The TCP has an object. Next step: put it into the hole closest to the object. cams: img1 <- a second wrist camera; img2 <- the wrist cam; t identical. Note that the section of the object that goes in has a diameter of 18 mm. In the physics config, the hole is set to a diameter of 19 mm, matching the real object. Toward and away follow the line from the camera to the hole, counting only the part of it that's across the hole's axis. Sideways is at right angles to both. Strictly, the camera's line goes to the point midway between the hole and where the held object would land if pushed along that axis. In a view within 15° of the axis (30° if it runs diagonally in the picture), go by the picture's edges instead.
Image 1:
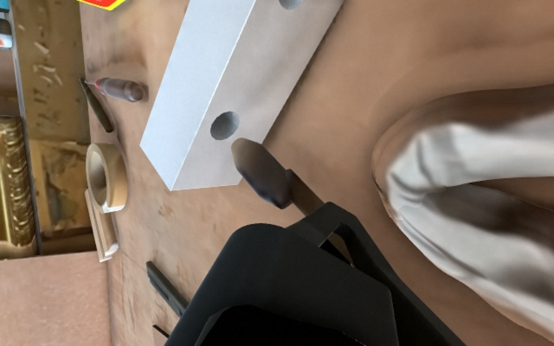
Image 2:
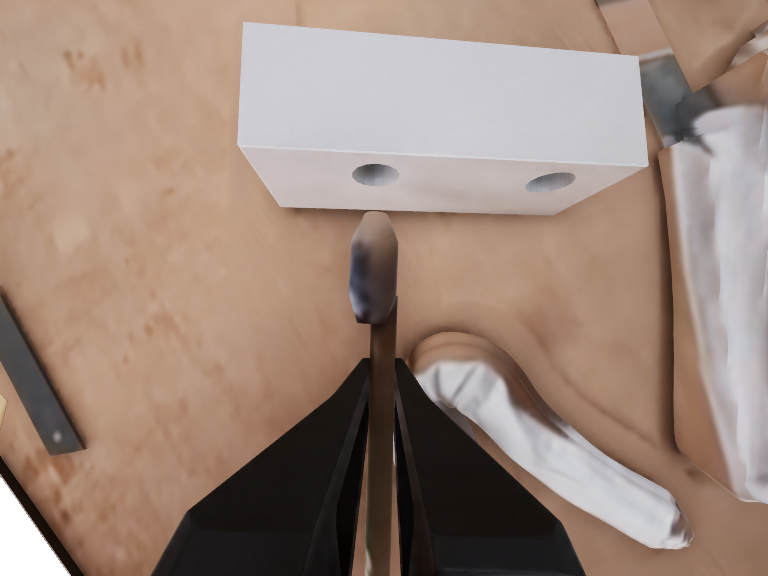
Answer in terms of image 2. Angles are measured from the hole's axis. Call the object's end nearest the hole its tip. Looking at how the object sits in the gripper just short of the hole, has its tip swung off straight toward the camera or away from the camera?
Its tip has swung 2° toward the camera.
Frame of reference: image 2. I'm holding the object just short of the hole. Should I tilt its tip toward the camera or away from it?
Away from the camera.
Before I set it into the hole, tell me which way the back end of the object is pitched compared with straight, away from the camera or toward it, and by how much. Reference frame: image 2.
Away from the camera by 2°
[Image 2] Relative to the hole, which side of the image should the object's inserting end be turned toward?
Left
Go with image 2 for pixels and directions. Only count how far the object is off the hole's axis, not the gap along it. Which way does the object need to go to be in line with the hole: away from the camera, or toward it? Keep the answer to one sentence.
It needs to go away from the camera.
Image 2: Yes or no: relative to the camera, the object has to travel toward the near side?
No
